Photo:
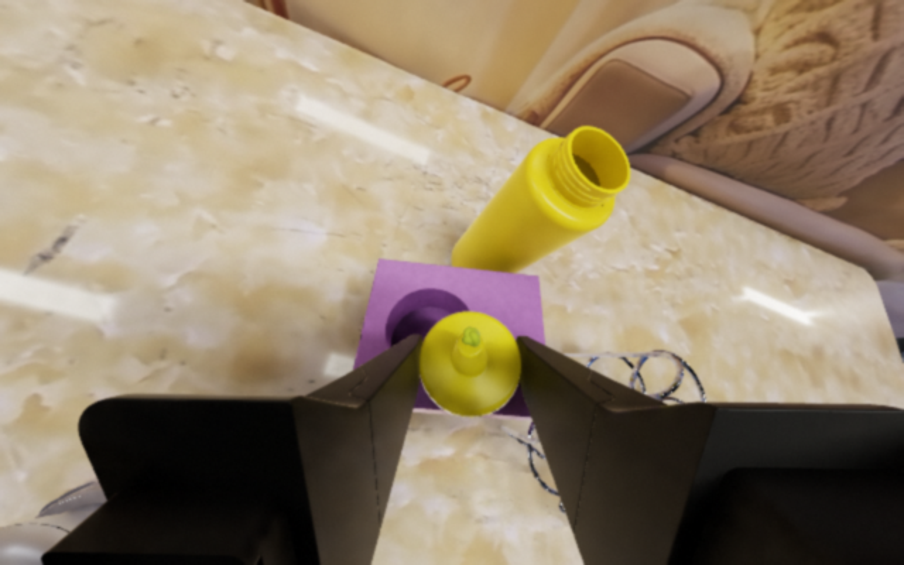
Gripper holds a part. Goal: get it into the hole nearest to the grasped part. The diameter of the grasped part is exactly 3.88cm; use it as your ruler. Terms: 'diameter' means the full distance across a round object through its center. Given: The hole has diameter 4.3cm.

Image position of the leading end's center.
(469, 365)
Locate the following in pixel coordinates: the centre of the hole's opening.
(431, 328)
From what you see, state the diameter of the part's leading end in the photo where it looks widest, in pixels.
97
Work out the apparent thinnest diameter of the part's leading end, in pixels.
93
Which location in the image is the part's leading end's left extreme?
(422, 366)
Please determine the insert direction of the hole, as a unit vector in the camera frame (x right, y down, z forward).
[-0.10, 0.46, 0.88]
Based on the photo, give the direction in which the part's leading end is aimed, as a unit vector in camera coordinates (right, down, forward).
[0.05, 0.45, 0.89]
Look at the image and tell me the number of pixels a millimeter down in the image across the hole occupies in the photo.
2.0
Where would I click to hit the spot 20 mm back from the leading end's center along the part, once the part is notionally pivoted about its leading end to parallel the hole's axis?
(478, 354)
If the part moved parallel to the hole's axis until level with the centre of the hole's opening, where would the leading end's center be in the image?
(465, 370)
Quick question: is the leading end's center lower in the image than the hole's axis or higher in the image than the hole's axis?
Lower
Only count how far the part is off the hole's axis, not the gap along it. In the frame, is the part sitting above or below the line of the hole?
Below
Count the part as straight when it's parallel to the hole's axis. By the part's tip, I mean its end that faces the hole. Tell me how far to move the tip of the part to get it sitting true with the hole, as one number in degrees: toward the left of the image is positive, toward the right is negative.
8°
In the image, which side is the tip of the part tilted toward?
Right
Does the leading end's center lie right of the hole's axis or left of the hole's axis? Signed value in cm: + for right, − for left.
1.62
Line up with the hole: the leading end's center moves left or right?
Left
